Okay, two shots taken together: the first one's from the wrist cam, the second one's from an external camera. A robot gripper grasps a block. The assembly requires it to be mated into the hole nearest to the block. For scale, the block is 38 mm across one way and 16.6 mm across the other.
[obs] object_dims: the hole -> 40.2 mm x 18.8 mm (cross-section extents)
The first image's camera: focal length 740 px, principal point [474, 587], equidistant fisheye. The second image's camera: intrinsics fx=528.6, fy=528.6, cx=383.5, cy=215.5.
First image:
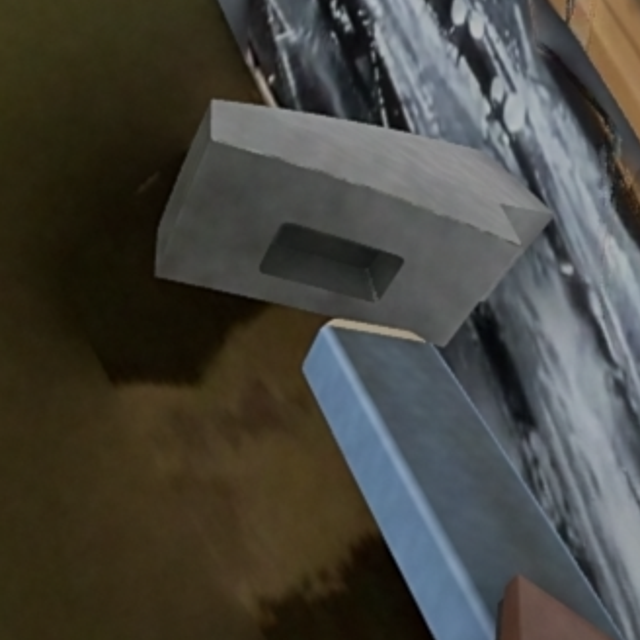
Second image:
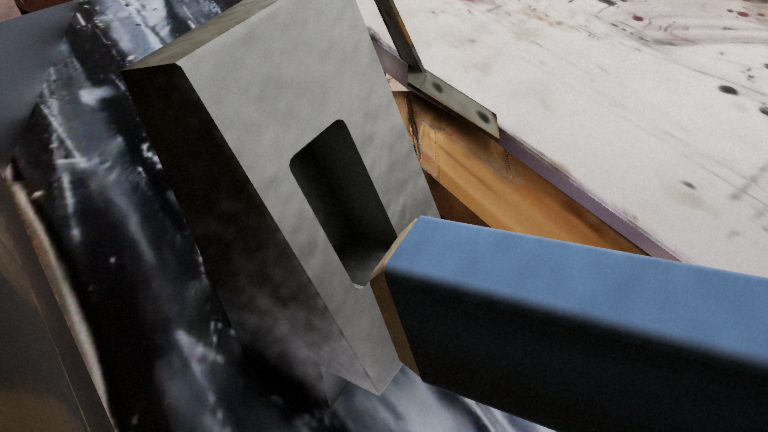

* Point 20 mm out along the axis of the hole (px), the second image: [413, 219]
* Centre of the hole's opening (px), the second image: [350, 208]
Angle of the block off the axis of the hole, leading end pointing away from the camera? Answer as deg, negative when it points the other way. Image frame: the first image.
+1
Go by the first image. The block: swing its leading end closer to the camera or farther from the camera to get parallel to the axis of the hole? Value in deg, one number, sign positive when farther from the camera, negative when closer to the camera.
-1
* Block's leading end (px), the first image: [363, 346]
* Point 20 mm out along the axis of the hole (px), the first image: [342, 306]
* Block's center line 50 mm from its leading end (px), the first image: [434, 467]
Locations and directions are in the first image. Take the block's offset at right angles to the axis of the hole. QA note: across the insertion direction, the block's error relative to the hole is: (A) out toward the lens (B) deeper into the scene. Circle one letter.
B
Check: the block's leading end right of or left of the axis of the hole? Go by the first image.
Right
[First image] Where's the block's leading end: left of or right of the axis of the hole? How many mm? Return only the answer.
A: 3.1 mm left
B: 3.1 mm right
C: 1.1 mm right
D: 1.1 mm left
B
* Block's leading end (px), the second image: [403, 298]
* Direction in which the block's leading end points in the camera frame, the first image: [-0.44, -0.79, 0.43]
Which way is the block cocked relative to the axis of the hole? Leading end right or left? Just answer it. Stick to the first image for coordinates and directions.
Left
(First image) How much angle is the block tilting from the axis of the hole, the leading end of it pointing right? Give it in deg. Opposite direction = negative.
-11
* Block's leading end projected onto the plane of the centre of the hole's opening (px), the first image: [352, 303]
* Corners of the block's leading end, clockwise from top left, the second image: [403, 220], [432, 317], [402, 369], [365, 273]
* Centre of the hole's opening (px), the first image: [332, 264]
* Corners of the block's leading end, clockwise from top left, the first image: [326, 317], [419, 333], [396, 373], [305, 361]
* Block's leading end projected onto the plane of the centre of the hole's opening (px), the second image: [341, 278]
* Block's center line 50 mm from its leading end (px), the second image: [660, 370]
